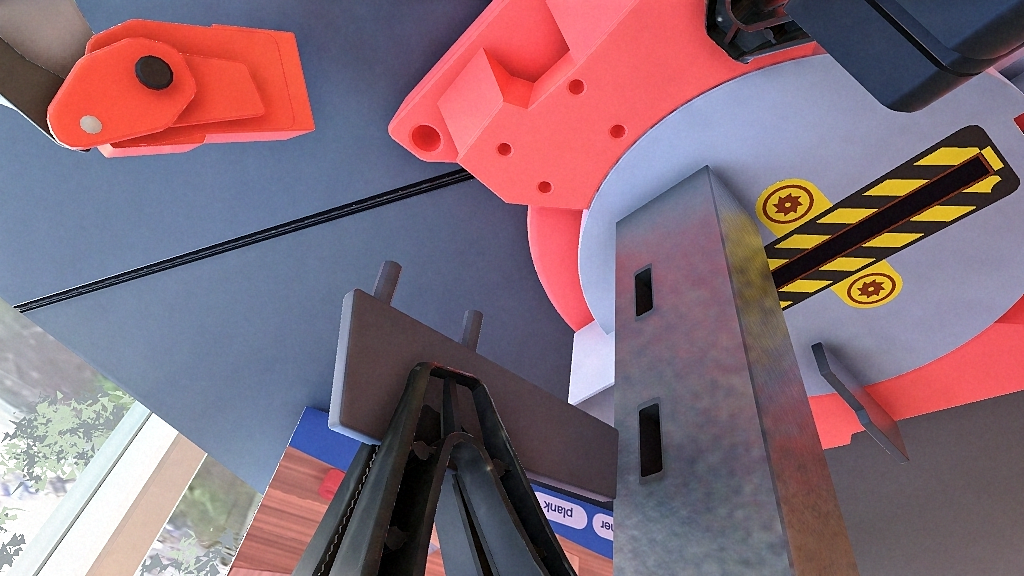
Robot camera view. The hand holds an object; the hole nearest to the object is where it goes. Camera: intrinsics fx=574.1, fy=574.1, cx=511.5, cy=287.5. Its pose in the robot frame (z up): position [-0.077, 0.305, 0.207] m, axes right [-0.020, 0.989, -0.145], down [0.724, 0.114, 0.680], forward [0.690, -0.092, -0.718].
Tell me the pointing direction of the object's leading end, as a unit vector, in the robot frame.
[0.66, 0.74, -0.14]

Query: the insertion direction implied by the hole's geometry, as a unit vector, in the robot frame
[0.69, 0.72, 0.00]

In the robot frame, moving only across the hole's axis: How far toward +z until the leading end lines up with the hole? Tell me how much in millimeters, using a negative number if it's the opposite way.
-8.0

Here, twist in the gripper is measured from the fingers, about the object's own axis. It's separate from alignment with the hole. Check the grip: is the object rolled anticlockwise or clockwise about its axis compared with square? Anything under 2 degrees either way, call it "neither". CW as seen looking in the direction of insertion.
clockwise

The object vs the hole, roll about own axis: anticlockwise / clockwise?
clockwise

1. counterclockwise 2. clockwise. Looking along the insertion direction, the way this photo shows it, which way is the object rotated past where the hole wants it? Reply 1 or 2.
2

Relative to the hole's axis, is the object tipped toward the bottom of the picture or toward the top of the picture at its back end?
down

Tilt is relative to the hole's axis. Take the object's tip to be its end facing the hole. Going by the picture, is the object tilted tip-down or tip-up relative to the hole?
tip-up

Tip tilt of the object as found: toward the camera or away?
As found, the tip is tilted 4° away from the camera.

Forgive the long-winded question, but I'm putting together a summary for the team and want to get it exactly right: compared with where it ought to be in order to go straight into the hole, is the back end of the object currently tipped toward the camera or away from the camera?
Toward

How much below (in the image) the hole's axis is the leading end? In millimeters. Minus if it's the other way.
9.6

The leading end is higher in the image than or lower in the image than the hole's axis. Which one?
lower

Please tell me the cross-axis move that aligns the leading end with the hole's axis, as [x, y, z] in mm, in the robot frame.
[-4.1, 3.9, -8.0]
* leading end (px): (612, 465)
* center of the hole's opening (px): (650, 438)
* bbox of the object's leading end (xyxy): [603, 429, 620, 503]
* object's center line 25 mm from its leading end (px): (526, 425)
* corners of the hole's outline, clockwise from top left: (638, 410), (658, 402), (662, 471), (640, 478)
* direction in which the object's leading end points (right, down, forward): [0.74, 0.46, 0.49]
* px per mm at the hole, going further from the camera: 3.3
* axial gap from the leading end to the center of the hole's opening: 6.0 mm
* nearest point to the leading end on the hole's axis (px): (633, 425)
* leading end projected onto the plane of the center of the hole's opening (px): (629, 478)
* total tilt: 9 degrees
